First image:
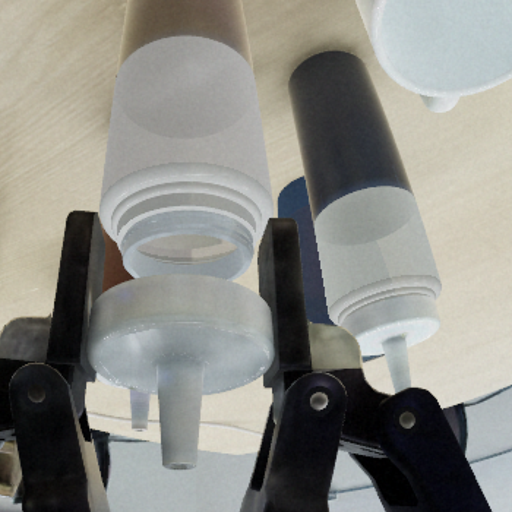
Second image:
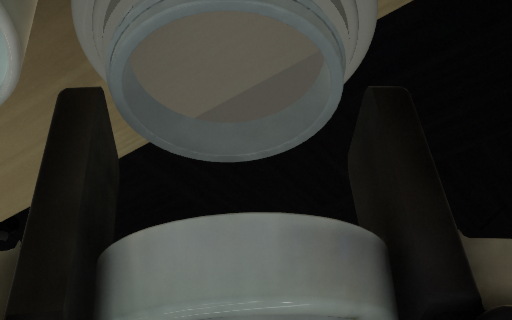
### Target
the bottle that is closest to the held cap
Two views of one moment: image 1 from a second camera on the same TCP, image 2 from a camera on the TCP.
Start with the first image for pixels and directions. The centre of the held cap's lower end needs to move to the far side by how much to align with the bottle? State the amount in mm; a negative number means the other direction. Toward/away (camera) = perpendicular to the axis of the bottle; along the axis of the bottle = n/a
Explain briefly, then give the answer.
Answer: The first image: leading end at (180, 322), bottle at (187, 263)
The second image: leading end at (243, 267), bottle at (227, 95)
Let g be the gap along the axis, d the offset away from the first image's camera, and s the offset to the right in the first image
s ≈ -1.7 mm
In the first image it looks 13.4 mm out along the axis: 0.88 g + 0.47 d = 13.4
In the second image it looks 24.1 mm out along the axis: 0.73 g - 0.69 d + 0.01 s = 24.1
Solving: g = 21.7 mm, d = -12.0 mm
Answer: 12.0
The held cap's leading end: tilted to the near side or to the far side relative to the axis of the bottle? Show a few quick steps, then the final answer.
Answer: If it were straight, the held cap would be seen about 68° from end-on
It's seen about 61° from end-on
Its tail end leans 68 - 61 = 7° to the near side, so its leading end points to the far side
Answer: far side
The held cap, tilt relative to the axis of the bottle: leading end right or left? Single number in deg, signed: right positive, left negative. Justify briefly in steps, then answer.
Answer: Leading end at (180, 322)
30 mm back along its center line: (179, 450)
If it were straight, that would be at (182, 454)
The difference has a component of 2.2 px left
At about 5.17 px/mm, that's 2.2 / 5.17 = 0.4 mm
Its tail end leans asin(0.4 / 30) = 1° that way, so its leading end points right
Answer: 1
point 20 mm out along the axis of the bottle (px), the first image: (188, 334)
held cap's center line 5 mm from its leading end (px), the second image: (245, 302)
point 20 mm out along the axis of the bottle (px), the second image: (229, 212)
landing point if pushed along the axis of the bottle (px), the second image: (240, 146)
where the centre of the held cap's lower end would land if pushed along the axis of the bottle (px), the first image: (180, 240)
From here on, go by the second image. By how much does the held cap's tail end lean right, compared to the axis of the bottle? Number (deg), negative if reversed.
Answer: 1
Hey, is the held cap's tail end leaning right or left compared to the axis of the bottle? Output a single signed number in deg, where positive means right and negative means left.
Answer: 1
